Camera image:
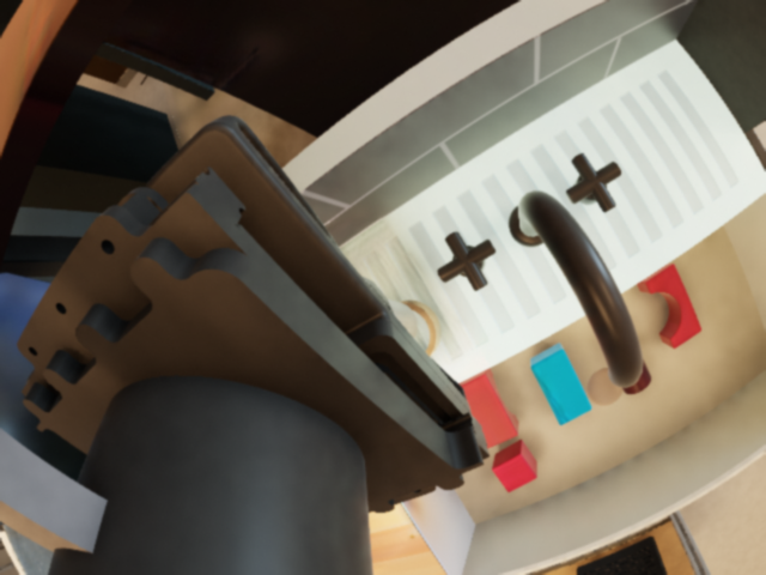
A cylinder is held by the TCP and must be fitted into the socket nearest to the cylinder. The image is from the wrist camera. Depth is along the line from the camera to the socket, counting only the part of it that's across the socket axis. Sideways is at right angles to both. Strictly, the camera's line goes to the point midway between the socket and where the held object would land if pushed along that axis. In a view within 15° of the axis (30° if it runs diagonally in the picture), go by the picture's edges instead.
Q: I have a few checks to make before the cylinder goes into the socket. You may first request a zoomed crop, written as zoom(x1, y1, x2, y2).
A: zoom(330, 250, 480, 400)
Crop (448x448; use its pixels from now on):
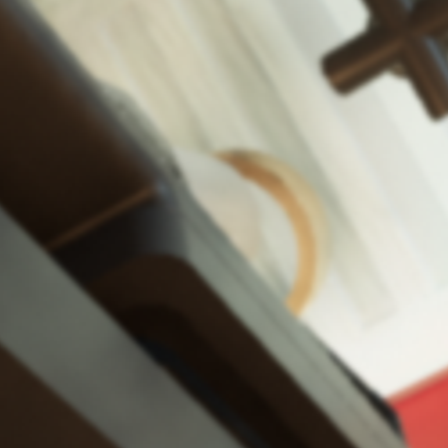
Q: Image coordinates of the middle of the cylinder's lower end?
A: (189, 227)
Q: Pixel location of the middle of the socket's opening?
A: (219, 254)
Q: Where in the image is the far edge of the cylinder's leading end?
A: (126, 258)
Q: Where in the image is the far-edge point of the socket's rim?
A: (151, 288)
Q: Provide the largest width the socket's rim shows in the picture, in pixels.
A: 162 px
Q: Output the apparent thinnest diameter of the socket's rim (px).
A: 151 px
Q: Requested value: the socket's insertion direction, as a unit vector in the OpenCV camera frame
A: [0.35, -0.05, 0.94]
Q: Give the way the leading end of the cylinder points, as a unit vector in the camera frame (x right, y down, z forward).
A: [0.35, 0.11, 0.93]
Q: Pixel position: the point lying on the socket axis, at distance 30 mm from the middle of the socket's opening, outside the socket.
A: (168, 283)
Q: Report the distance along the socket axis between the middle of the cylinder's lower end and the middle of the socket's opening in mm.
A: 7.4 mm
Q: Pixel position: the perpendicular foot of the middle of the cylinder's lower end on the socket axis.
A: (207, 261)
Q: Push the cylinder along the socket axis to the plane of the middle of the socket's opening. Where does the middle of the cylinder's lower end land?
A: (201, 222)
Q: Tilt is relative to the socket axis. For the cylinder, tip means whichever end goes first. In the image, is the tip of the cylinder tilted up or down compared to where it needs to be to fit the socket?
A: down
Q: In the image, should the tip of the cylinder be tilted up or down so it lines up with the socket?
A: up
